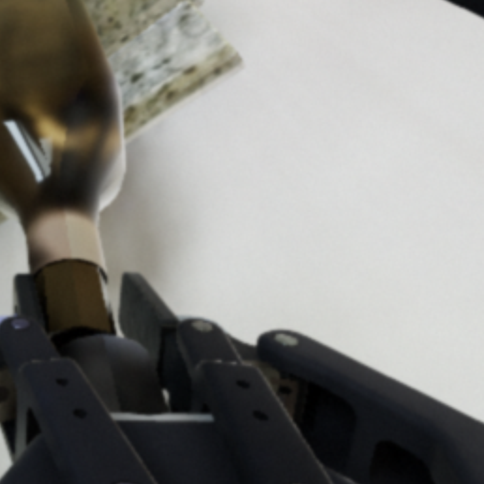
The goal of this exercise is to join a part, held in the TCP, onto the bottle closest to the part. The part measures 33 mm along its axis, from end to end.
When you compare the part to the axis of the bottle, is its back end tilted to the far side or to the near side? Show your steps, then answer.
Leading end at (97, 366)
10 mm back along its center line: (104, 398)
If it were straight, that would be at (103, 400)
The difference has a component of 1.5 px to the near side
At about 1.72 px/mm, that's 1.5 / 1.72 = 0.9 mm
Its back end leans asin(0.9 / 10) = 5° that way, so its leading end points to the far side
Final answer: Near side

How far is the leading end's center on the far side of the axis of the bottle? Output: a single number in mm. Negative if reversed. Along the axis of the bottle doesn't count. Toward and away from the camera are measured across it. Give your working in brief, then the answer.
Leading end at (97, 366), bottle at (78, 349)
Gap along the axis ≈ 8.1 mm
Pushed straight on, it lands at (92, 341)
Its miss has a component of 6.6 px to the near side
Scale that way ≈ 1.78 px/mm
Offset = 6.6 / 1.78 = 3.7 mm
Final answer: -3.7
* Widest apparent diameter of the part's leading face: 107 px
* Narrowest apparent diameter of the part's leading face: 63 px
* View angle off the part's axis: 56°
